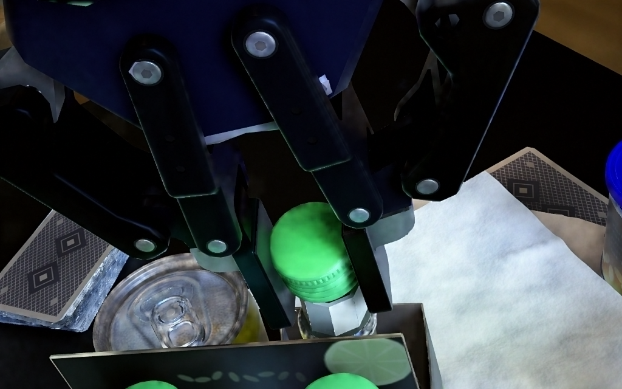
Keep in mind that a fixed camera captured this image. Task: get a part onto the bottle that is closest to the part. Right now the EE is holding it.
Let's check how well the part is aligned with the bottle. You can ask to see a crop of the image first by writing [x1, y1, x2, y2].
[220, 200, 390, 370]
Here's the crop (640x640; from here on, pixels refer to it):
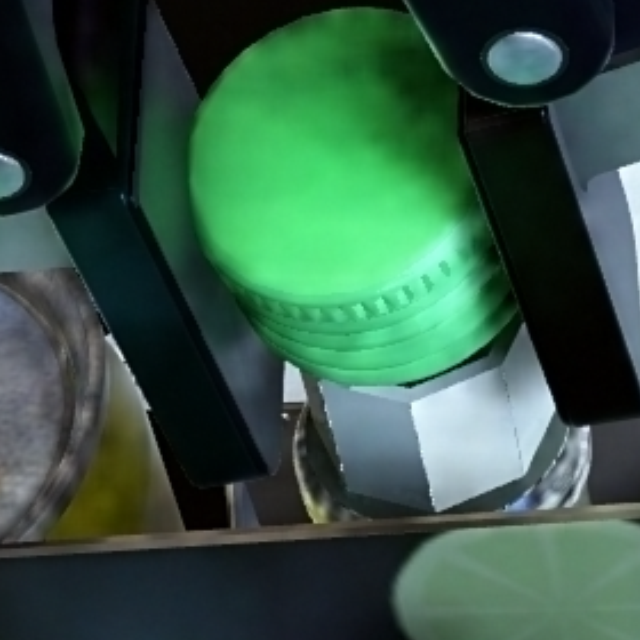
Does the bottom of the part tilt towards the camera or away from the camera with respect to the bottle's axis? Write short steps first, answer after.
If it were straight, the part would be seen about 44° from end-on
It's seen about 30° from end-on
Its top leans 44 - 30 = 14° towards the camera, so its bottom points away from the camera
So: away
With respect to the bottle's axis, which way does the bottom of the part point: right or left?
right
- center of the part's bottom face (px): x=393, y=243
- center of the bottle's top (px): x=410, y=306
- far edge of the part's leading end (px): x=356, y=111
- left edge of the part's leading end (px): x=242, y=290
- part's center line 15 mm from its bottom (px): x=342, y=158
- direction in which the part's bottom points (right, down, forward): [0.27, 0.50, 0.82]
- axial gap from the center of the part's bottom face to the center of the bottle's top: 7.6 mm
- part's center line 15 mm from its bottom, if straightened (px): x=363, y=110
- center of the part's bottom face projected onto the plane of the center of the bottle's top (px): x=408, y=306
